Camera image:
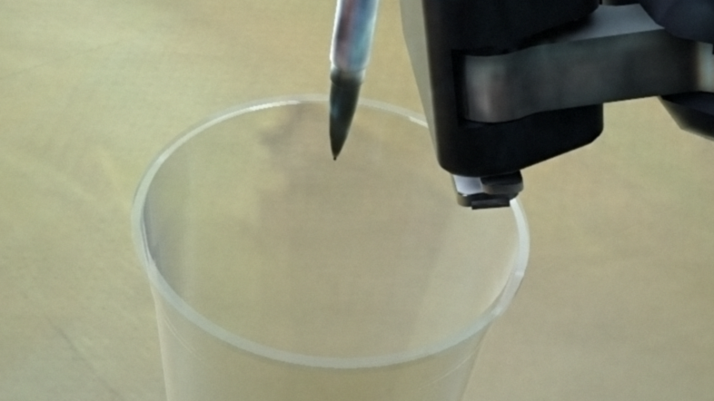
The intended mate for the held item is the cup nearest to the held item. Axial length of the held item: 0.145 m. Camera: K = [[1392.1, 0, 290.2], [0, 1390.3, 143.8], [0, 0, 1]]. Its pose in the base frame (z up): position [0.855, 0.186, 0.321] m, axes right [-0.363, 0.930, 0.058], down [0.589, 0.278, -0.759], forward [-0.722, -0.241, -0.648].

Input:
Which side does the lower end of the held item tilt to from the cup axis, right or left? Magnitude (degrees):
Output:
2.1 degrees left
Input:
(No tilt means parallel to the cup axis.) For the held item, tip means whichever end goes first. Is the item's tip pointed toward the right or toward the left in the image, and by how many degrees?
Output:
Toward the left, 2.1°
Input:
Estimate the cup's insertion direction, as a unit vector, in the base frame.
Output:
[0.00, 0.00, -1.00]
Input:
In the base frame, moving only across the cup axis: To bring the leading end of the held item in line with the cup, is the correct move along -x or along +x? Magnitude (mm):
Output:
14.5 mm +x
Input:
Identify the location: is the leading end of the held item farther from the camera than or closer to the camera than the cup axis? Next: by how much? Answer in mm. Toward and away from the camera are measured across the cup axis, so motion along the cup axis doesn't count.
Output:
15.3 mm farther
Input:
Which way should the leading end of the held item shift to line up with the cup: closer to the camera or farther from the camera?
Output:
Closer
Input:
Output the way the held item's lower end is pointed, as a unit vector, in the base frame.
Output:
[-0.02, -0.04, -1.00]
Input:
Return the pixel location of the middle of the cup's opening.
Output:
(331, 216)
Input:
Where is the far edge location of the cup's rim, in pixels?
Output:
(343, 100)
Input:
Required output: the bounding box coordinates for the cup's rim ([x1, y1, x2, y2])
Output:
[145, 100, 516, 358]
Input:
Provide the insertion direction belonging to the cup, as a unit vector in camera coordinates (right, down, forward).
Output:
[-0.06, 0.76, 0.65]
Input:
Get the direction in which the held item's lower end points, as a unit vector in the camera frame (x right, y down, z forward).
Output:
[-0.09, 0.74, 0.67]
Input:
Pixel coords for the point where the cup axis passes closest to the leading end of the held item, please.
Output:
(332, 203)
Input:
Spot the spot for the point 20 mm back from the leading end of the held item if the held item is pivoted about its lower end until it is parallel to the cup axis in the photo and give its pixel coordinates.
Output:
(341, 92)
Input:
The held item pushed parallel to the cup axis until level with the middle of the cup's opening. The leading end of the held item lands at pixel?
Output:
(333, 172)
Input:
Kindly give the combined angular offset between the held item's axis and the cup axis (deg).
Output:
2.7
